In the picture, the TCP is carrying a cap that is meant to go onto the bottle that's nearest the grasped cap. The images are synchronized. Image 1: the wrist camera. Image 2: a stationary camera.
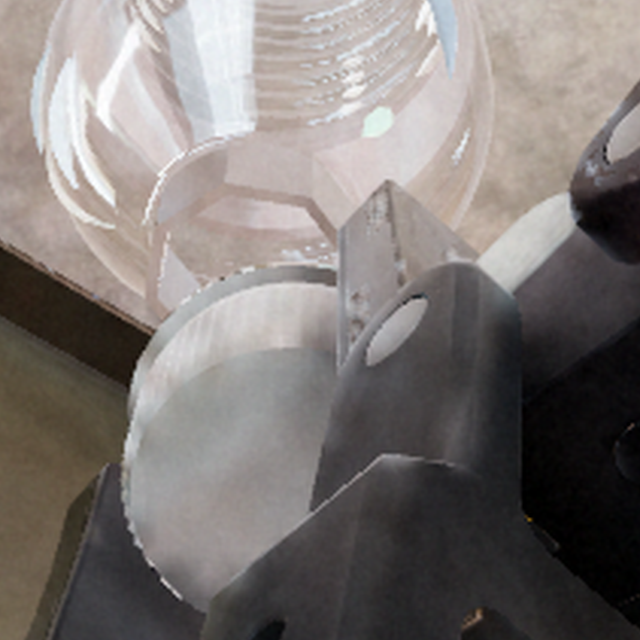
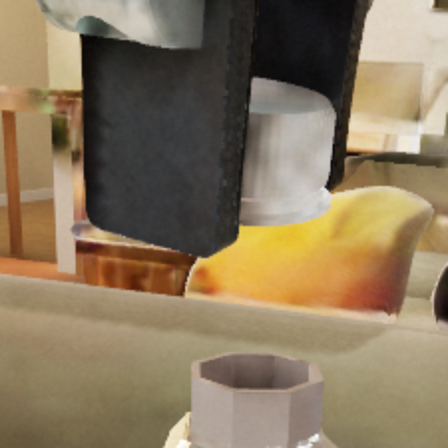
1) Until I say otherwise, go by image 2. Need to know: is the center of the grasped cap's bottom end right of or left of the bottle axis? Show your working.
Leading end at (235,194), bottle at (256,370)
Gap along the axis ≈ 30.7 mm
Pushed straight on, it lands at (230,378)
Its miss has a component of 26.1 px left
Scale that way ≈ 5.76 px/mm
Offset = 26.1 / 5.76 = 4.5 mm
Answer: Left
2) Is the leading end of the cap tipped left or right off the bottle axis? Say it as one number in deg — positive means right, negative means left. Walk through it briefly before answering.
Leading end at (235,194)
10 mm back along its center line: (239,130)
If it were straight, that would be at (237,128)
The difference has a component of 3.0 px right
At about 6.53 px/mm, that's 3.0 / 6.53 = 0.5 mm
Its tail end leans asin(0.5 / 10) = 3° that way, so its leading end points left
Answer: -3
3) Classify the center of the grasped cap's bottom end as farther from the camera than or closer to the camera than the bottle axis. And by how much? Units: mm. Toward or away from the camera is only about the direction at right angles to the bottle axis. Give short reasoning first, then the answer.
Image 2: leading end at (235,194), bottle at (256,370)
Image 1: leading end at (295,420), bottle at (251,280)
Let g be the gap along the axis, d the offset away from image 2's camera, and s the offset to the right in image 2
s ≈ -4.5 mm
In image 2 it looks 27.8 mm out along the axis: 0.95 g + 0.3 d = 27.8
In image 1 it looks 12.3 mm out along the axis: 0.51 g + 0.85 d - 0.13 s = 12.3
Solving: g = 30.7 mm, d = -4.7 mm
Answer: Closer, 4.7 mm
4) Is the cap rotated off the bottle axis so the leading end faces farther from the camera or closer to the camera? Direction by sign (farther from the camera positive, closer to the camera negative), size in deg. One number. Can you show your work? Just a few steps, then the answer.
If it were straight, the cap would be seen about 84° from end-on
It's seen about 73° from end-on
Its tail end leans 84 - 73 = 11° closer to the camera, so its leading end points farther from the camera
Answer: +11
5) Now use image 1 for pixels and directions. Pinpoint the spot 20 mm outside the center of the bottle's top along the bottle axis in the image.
(241,383)
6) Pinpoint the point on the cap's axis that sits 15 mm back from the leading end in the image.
(292,496)
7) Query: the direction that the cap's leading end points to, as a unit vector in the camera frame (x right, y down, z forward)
[0.05, -0.37, 0.93]
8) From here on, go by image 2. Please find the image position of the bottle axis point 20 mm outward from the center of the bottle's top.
(261,257)
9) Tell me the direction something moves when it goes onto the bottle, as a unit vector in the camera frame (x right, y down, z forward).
[-0.06, 0.94, 0.33]
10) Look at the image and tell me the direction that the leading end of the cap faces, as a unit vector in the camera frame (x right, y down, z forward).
[-0.12, 0.86, 0.50]
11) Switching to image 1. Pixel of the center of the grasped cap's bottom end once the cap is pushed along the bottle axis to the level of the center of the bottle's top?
(300,254)
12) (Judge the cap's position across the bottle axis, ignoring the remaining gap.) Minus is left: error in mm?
5.3 mm
